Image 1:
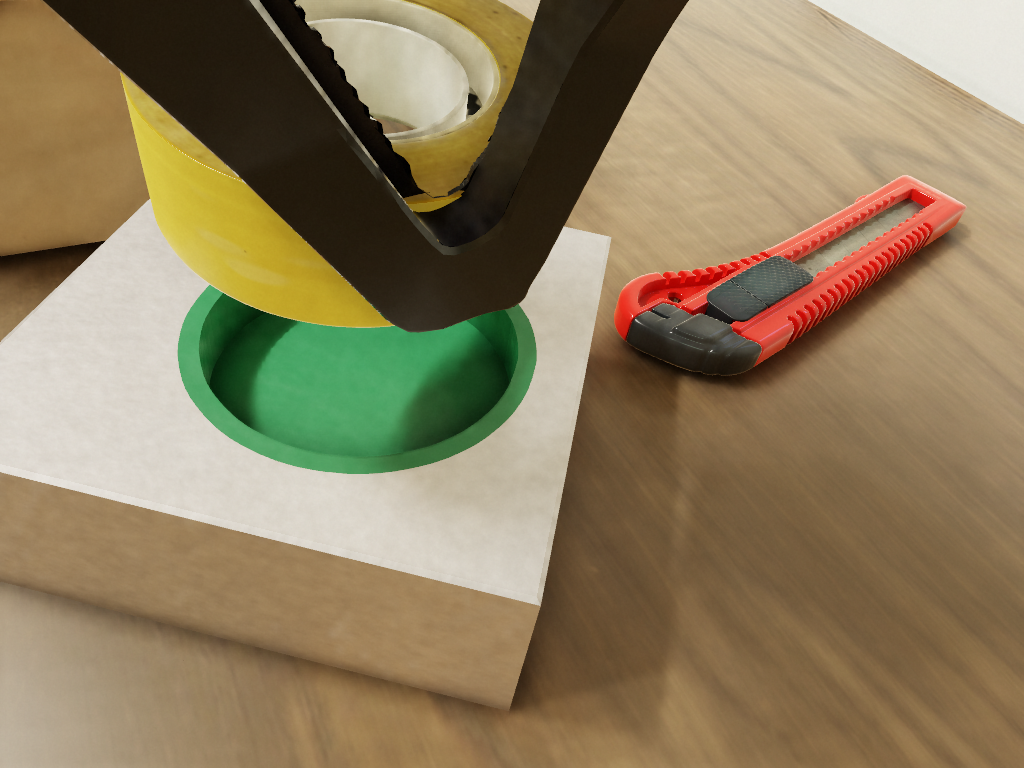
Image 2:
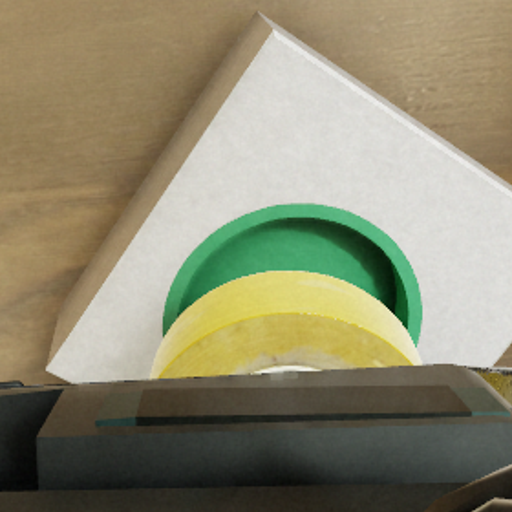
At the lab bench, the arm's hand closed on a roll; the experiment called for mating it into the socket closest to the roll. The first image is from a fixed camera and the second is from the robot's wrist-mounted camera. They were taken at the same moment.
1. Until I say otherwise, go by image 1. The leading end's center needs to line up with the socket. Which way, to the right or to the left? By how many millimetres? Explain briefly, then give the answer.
Leading end at (359, 186), socket at (363, 335)
Gap along the axis ≈ 34.5 mm
Pushed straight in, it lands at (360, 363)
Its miss has a component of 3.3 px to the left
Scale that way ≈ 5.81 px/mm
Offset = 3.3 / 5.81 = 0.6 mm
Answer: Right, 0.6 mm
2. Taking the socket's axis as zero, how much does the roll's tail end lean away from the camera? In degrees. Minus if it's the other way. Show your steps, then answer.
If it were straight, the roll would be seen about 59° from end-on
It's seen about 52° from end-on
Its tail end leans 59 - 52 = 7° nearer to the camera, so its leading end points further from the camera
Answer: -7
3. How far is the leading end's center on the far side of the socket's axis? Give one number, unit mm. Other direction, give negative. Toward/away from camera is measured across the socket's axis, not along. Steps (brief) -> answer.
Image 1: leading end at (359, 186), socket at (363, 335)
Image 2: leading end at (287, 395), socket at (294, 325)
Let g be the gap along the axis, d the offset away from image 1's camera, and s the offset to the right in image 1
s ≈ -0.6 mm
In image 1 it looks 21.1 mm out along the axis: 0.75 g + 0.66 d = 21.1
In image 2 it looks -5.7 mm across the axis (right is positive): 0.85 d - 0.53 s = -5.7
Solving: g = 34.4 mm, d = -7.1 mm
Answer: -7.1
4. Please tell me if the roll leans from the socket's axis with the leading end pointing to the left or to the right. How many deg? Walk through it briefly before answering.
Leading end at (359, 186)
10 mm back along its center line: (359, 124)
If it were straight, that would be at (358, 119)
The difference has a component of 1.2 px to the right
At about 7.72 px/mm, that's 1.2 / 7.72 = 0.2 mm
Its tail end leans asin(0.2 / 10) = 1° that way, so its leading end points to the left
Answer: Left, 1°
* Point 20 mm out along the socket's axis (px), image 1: (363, 242)
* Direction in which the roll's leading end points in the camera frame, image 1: [-0.16, 0.62, 0.77]
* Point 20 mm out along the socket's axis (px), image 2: (308, 367)
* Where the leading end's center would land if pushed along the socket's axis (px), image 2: (266, 318)
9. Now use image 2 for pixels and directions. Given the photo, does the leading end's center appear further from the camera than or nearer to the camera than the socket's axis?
Nearer
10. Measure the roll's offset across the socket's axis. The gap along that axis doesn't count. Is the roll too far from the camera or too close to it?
Too close to the camera, by 4.1 mm.
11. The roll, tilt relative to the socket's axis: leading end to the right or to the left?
Right
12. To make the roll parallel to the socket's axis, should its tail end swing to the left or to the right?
Right
